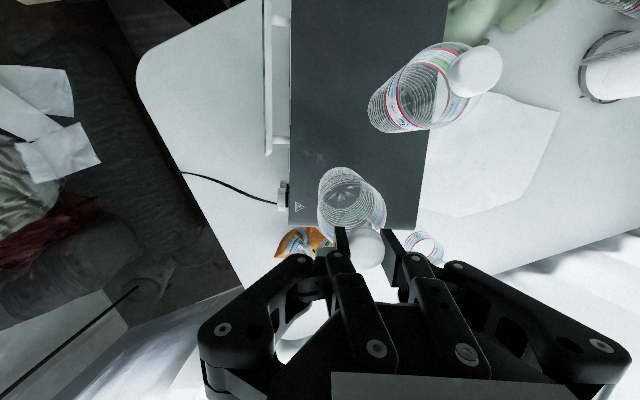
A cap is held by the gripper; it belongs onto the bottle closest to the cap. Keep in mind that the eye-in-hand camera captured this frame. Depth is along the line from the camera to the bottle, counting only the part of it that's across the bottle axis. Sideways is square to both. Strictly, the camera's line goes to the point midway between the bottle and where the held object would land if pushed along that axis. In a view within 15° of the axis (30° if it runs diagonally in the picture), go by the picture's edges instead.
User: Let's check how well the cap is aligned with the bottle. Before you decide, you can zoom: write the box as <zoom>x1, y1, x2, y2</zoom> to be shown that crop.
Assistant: <zoom>300, 190, 400, 290</zoom>
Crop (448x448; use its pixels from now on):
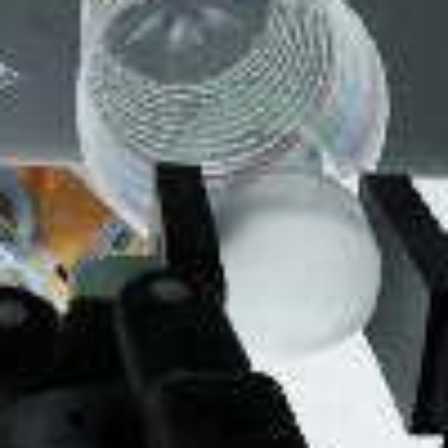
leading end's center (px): (279, 243)
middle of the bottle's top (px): (256, 174)
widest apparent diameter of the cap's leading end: 181 px
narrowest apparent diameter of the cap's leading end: 149 px
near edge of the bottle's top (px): (228, 100)
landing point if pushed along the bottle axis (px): (260, 193)

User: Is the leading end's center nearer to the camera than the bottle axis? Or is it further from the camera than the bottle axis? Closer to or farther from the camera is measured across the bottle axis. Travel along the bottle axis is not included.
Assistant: further
